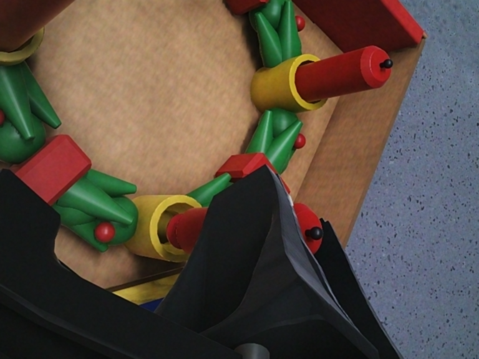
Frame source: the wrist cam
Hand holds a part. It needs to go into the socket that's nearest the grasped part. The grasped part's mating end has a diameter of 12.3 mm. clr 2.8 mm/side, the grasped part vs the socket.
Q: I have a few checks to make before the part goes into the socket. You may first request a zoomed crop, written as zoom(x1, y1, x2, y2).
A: zoom(110, 150, 240, 280)
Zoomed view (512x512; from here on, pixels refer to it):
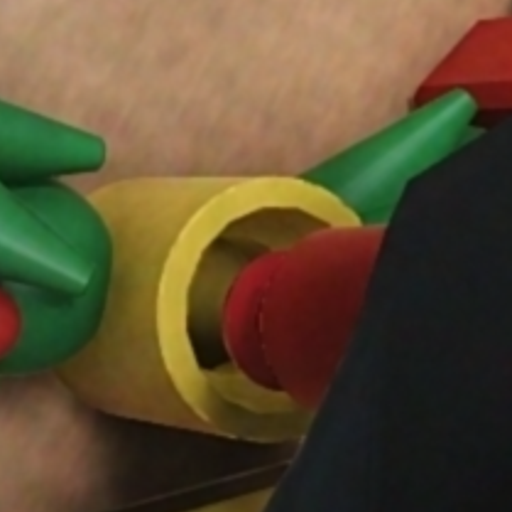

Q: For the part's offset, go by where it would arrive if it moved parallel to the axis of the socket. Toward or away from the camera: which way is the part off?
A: Toward the camera

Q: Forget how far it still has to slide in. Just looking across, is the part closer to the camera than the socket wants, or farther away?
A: closer

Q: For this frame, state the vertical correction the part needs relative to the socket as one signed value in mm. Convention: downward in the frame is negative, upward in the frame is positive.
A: +1.0 mm

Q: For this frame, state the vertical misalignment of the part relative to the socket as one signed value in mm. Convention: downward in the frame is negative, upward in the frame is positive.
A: -1.0 mm

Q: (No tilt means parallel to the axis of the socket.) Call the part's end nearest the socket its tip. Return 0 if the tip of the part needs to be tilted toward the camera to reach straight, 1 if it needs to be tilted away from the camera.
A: 1

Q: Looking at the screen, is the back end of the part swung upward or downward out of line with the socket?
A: upward

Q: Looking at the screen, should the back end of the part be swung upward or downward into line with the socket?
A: downward
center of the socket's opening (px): x=277, y=309
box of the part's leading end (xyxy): [215, 251, 330, 389]
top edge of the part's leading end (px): x=279, y=252
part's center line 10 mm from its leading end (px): x=338, y=321
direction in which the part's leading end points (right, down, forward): [-0.63, 0.06, 0.77]
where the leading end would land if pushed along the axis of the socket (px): x=250, y=318
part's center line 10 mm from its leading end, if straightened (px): x=332, y=326
